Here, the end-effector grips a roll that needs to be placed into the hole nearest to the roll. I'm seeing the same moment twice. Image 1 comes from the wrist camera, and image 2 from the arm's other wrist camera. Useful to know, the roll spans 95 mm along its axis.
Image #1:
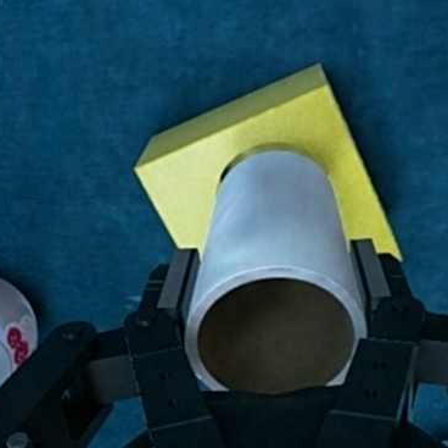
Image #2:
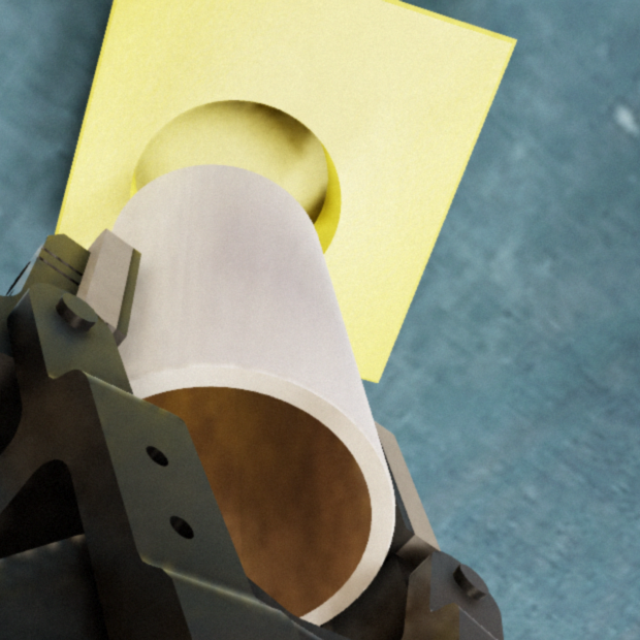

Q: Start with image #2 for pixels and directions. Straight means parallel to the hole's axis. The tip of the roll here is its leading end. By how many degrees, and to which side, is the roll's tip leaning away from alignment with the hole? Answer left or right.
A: 2 degrees, right

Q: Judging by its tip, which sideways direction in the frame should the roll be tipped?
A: Left

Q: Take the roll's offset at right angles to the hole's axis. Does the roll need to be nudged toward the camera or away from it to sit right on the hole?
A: Toward it

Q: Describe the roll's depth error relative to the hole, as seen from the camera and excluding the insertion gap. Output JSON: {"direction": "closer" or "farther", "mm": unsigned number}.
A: {"direction": "farther", "mm": 5.3}

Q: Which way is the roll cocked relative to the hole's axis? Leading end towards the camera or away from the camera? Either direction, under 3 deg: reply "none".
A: none

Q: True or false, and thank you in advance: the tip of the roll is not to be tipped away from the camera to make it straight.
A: False
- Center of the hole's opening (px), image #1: (274, 195)
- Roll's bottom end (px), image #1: (275, 206)
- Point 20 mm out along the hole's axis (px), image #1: (274, 215)
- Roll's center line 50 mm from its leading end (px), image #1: (275, 264)
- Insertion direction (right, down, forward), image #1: [-0.03, -0.28, 0.96]
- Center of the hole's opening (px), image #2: (236, 202)
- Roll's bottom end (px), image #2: (215, 265)
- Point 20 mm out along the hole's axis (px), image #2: (240, 225)
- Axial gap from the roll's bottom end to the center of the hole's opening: 29.9 mm
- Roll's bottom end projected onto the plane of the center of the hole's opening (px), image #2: (211, 226)
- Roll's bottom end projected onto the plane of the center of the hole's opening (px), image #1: (275, 177)
